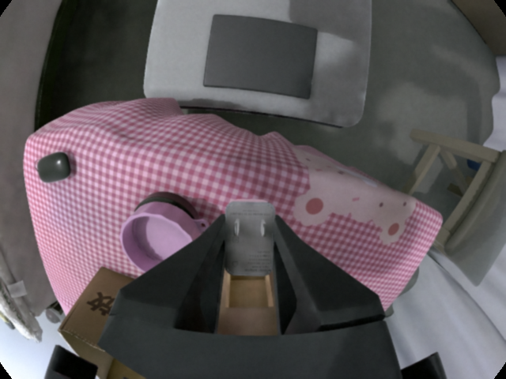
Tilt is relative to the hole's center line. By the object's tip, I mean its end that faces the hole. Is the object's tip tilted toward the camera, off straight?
Yes.
